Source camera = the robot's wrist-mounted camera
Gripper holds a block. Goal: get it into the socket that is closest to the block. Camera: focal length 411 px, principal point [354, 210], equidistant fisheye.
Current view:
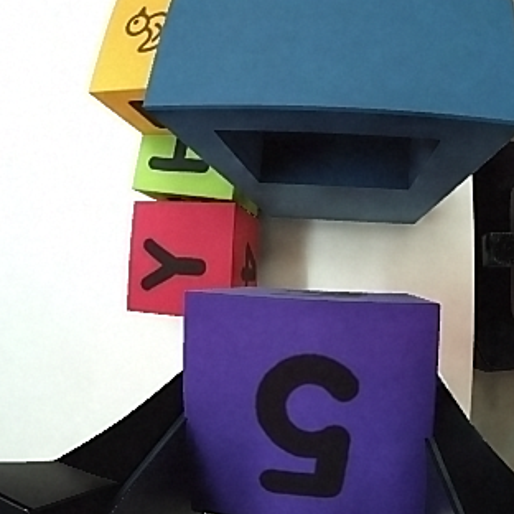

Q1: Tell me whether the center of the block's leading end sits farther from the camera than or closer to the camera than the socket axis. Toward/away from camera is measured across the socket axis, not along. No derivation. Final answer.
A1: Closer

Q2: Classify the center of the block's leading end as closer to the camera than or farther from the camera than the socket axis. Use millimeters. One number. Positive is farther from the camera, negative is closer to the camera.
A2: -7

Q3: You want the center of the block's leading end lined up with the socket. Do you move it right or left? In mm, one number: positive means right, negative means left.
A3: 1

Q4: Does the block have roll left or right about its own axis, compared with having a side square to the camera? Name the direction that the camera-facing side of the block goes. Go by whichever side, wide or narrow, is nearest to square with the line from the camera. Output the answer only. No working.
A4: Left

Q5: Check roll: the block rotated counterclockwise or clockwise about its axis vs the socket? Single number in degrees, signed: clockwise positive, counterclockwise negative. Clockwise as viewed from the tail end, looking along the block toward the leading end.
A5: -1

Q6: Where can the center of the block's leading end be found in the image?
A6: [319, 294]

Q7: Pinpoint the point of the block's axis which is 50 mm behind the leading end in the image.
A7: [315, 477]

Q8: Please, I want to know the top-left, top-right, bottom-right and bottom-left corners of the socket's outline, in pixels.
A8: [213, 130], [441, 139], [408, 189], [259, 182]

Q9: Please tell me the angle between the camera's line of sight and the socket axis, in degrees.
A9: 74 degrees

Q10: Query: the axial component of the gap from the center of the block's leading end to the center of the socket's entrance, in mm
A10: 35 mm

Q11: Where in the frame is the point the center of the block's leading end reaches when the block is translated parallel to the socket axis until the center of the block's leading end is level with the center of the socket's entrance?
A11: [327, 157]

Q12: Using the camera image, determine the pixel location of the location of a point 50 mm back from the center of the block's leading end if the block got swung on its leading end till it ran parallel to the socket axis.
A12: [312, 478]

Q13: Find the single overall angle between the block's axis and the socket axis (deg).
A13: 1 degree
